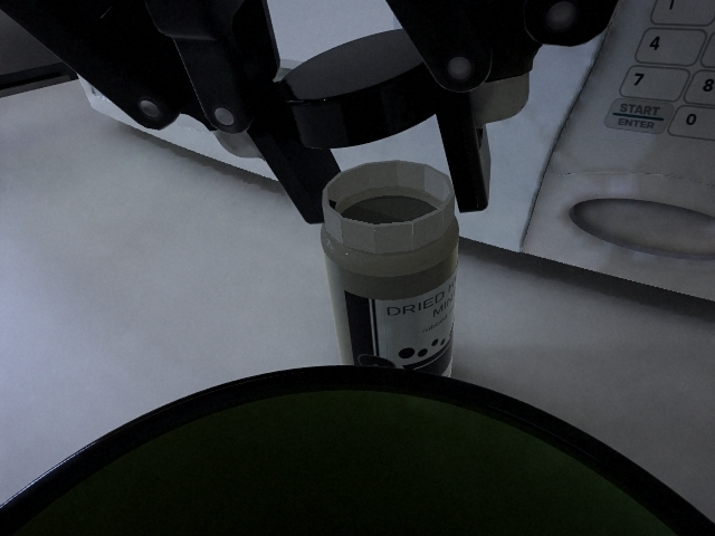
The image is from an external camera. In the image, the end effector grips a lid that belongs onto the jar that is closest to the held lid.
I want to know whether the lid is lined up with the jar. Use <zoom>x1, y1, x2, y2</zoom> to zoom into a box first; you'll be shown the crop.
<zoom>170, 0, 490, 320</zoom>
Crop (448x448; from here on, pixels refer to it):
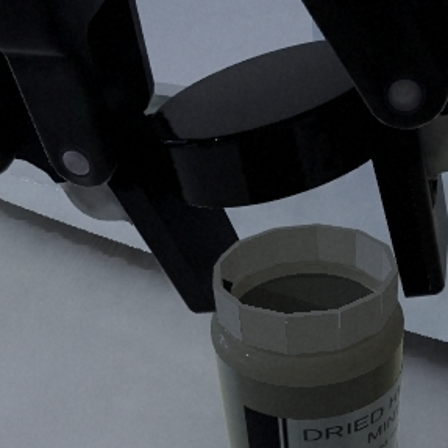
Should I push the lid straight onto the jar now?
Not yet. Swing the lid's top 12° right, pivoting on its bottom. Move the lid 3.0 mm right and 1.5 mm to the near side. Then guide it straight on.
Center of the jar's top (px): [303, 265]
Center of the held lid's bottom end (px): [281, 148]
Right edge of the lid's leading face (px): [400, 114]
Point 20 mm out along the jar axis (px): [298, 172]
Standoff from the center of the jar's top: 24.2 mm
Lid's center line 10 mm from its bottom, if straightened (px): [277, 92]
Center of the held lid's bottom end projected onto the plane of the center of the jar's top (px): [288, 263]
